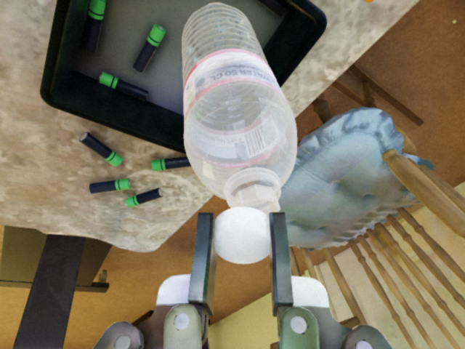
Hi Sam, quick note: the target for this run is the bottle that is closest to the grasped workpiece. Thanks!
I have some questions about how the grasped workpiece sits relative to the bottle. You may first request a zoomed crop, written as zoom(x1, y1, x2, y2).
zoom(160, 120, 310, 270)
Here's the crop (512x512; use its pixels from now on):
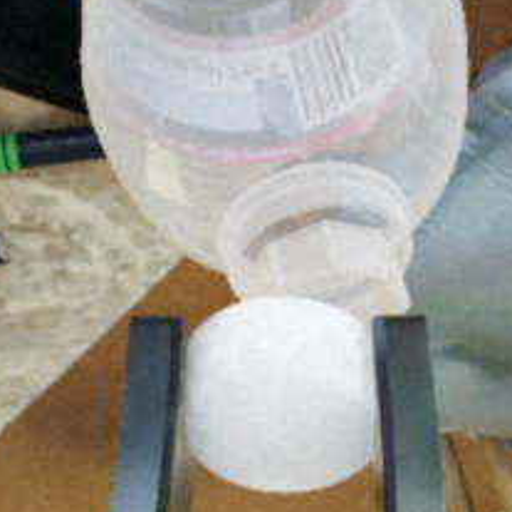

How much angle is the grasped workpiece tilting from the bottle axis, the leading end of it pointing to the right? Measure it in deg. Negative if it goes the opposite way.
+8

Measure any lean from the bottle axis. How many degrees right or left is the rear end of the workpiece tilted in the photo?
8° left.

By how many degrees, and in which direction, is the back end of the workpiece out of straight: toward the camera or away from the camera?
10°, toward the camera

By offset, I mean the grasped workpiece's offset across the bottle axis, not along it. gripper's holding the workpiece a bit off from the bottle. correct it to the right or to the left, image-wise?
to the right

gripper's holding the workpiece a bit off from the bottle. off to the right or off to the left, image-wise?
to the left

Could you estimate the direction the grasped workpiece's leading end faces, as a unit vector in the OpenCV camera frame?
[0.04, -0.62, 0.78]

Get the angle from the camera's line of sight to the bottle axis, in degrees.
56°

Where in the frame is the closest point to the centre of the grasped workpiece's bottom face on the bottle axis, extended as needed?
(340,351)

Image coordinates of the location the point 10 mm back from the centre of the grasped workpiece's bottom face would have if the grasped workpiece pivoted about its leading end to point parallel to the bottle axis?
(295,436)

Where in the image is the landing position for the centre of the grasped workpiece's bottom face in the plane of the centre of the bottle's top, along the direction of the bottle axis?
(276,331)
